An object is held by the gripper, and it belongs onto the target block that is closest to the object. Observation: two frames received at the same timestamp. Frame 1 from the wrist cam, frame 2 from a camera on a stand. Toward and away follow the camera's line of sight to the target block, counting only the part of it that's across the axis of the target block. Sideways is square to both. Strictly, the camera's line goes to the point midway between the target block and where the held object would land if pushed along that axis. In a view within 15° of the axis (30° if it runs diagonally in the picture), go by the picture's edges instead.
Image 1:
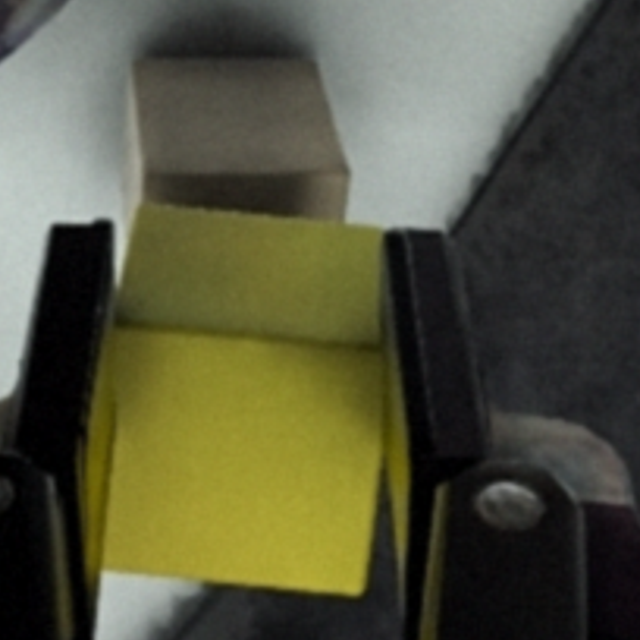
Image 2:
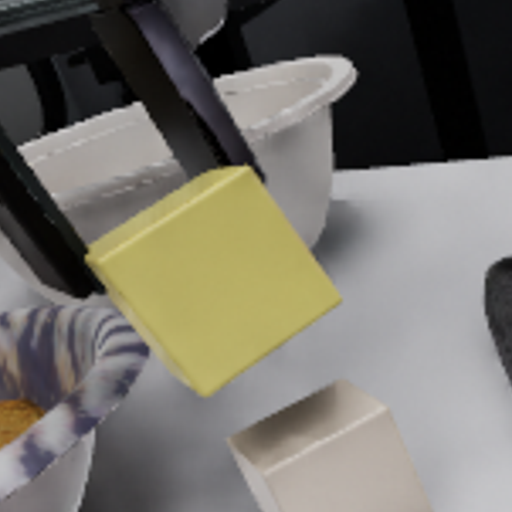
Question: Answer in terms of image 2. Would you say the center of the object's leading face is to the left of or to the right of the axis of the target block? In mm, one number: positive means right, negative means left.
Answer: -2.3
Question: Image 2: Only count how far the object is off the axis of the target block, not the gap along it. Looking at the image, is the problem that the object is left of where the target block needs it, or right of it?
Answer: It's left of it.
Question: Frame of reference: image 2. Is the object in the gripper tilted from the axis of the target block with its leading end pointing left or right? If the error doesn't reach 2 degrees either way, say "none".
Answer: right
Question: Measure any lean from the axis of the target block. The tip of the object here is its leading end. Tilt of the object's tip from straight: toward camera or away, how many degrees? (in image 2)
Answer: Toward, 6°
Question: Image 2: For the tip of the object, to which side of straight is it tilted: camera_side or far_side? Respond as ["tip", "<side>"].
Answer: ["tip", "camera_side"]
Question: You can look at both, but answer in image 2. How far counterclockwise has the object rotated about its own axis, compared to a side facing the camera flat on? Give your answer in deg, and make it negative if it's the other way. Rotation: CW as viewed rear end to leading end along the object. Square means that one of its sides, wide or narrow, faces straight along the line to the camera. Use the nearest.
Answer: +8
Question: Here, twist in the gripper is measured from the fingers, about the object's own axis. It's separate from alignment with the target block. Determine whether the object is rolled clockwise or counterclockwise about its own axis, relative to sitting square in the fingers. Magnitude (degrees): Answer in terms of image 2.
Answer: 6 degrees clockwise
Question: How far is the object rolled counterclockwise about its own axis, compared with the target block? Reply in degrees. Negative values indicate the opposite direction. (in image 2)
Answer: -1
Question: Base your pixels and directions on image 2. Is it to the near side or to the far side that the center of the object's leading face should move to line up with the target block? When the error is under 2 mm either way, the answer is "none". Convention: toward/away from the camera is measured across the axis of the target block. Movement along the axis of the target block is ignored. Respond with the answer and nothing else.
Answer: none
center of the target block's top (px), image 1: x=241, y=245
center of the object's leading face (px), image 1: x=248, y=325
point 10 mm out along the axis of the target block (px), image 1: x=253, y=293
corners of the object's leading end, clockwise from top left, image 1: x=134, y=199, x=387, y=224, x=359, y=447, x=114, y=423
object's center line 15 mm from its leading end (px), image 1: x=248, y=393
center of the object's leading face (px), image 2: x=256, y=340
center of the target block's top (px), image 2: x=304, y=421
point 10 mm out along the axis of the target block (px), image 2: x=285, y=376
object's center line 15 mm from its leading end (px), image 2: x=208, y=272
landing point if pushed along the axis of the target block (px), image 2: x=292, y=423
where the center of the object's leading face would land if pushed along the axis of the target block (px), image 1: x=226, y=234
